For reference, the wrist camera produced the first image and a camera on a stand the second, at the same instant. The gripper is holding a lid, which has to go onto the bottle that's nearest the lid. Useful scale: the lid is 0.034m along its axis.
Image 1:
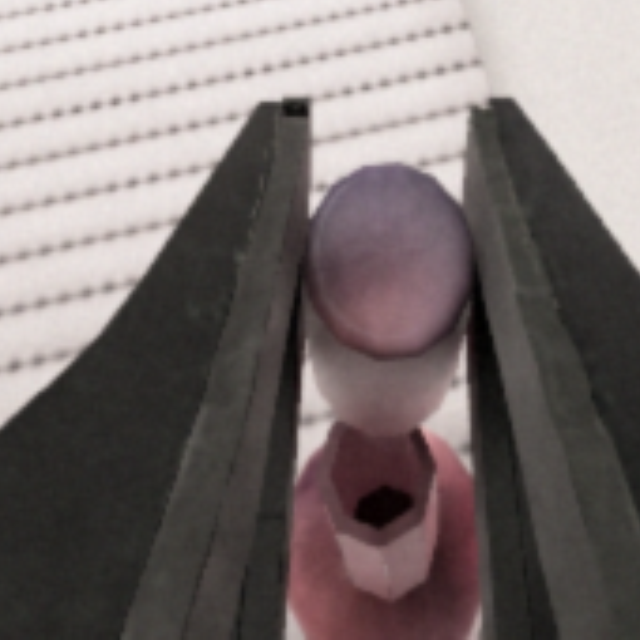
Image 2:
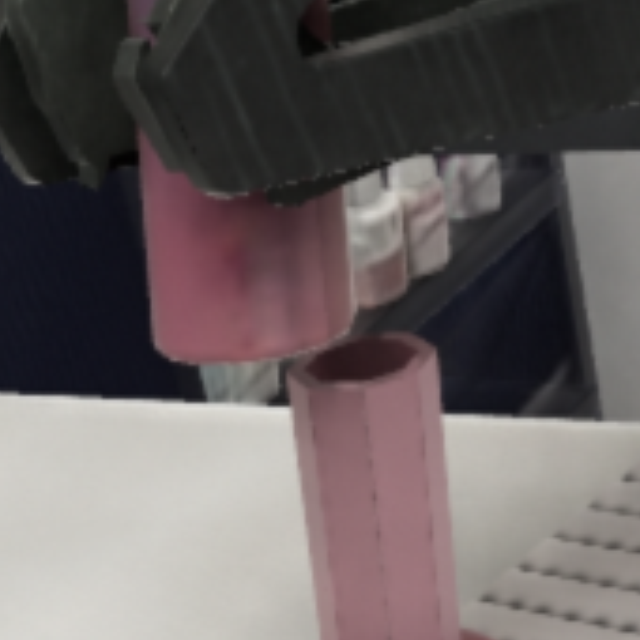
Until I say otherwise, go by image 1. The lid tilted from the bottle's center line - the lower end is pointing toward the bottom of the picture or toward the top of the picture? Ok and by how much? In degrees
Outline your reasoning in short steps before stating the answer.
Lower end at (383, 343)
30 mm back along its center line: (388, 263)
If it were straight, that would be at (368, 222)
The difference has a component of 40.4 px toward the bottom of the picture
At about 12.41 px/mm, that's 40.4 / 12.41 = 3.3 mm
Its top leans asin(3.3 / 30) = 6° that way, so its lower end points toward the top of the picture
Final answer: Up, 6°
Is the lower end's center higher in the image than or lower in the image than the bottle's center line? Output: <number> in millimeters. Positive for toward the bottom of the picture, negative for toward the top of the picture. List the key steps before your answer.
Lower end at (383, 343), bottle at (375, 470)
Gap along the axis ≈ 5.5 mm
Pushed straight on, it lands at (385, 360)
Its miss has a component of 109.7 px toward the top of the picture
Scale that way ≈ 11.18 px/mm
Offset = 109.7 / 11.18 = 9.8 mm
Final answer: -9.8
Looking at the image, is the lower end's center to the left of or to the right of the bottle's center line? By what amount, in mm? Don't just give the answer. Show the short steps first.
Lower end at (383, 343), bottle at (375, 470)
Gap along the axis ≈ 5.5 mm
Pushed straight on, it lands at (385, 360)
Its miss has a component of 9.9 px right
Scale that way ≈ 9.37 px/mm
Offset = 9.9 / 9.37 = 1.1 mm
Final answer: Right, 1.1 mm
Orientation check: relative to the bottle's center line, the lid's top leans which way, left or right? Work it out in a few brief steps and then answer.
Lower end at (383, 343)
30 mm back along its center line: (388, 263)
If it were straight, that would be at (368, 222)
The difference has a component of 20.4 px right
At about 11.75 px/mm, that's 20.4 / 11.75 = 1.7 mm
Its top leans asin(1.7 / 30) = 3° that way, so its lower end points left
Final answer: Right
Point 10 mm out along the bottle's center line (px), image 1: (370, 443)
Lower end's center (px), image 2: (255, 339)
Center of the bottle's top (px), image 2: (360, 360)
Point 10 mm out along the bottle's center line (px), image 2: (348, 246)
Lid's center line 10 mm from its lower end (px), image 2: (245, 216)
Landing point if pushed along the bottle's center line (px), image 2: (263, 401)
